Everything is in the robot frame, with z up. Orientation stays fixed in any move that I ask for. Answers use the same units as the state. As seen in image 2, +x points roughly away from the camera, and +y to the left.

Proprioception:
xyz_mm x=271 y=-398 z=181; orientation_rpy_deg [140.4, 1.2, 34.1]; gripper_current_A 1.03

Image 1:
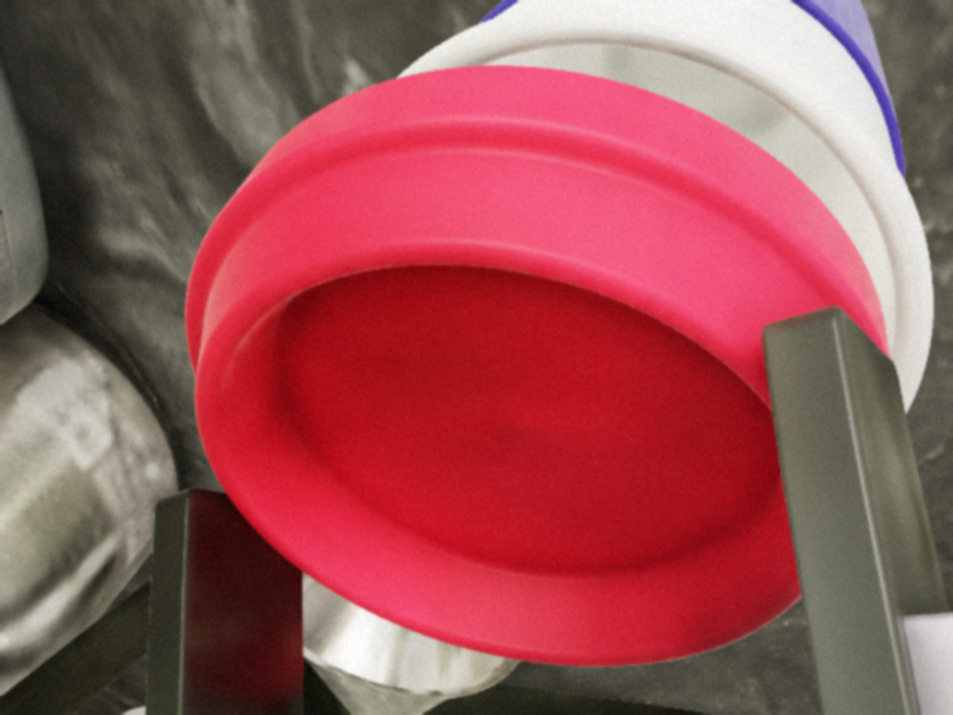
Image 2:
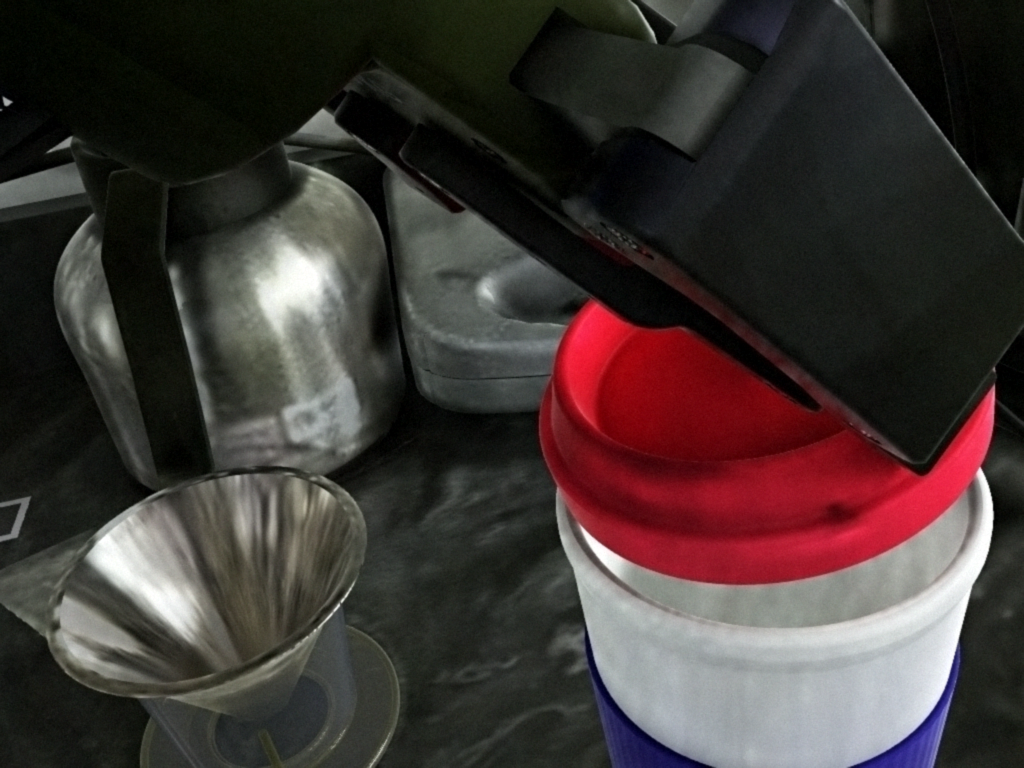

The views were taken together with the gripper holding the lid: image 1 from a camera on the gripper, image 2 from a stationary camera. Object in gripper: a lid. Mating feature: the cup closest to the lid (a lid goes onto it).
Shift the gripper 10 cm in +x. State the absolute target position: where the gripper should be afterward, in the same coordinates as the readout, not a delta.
x=371 y=-398 z=181
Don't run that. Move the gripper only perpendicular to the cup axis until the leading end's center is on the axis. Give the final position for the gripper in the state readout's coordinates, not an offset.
x=265 y=-398 z=181
